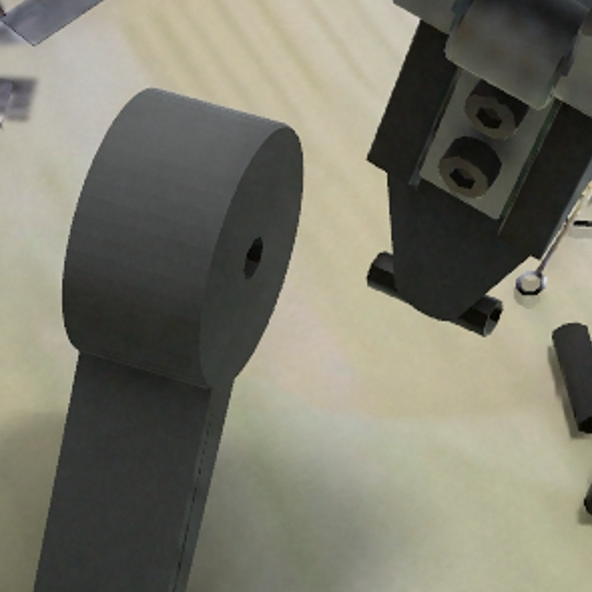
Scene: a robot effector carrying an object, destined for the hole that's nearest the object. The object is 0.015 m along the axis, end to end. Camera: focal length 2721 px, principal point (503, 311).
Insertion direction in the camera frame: [-0.94, -0.27, 0.19]
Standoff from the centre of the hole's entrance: 16 mm
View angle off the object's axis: 73°
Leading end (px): (376, 268)

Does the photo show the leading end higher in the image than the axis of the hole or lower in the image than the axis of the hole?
Higher

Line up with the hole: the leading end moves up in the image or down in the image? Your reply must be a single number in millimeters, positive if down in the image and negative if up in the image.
3

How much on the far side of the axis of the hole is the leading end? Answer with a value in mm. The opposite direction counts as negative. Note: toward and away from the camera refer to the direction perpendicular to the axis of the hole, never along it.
-8

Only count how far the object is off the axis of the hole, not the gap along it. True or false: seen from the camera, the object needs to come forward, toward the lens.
False
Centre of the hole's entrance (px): (253, 258)
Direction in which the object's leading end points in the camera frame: [-0.89, -0.38, 0.25]
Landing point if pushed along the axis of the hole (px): (241, 230)

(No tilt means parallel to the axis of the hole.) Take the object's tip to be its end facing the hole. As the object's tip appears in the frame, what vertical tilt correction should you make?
Tip tilted down
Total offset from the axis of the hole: 8 mm
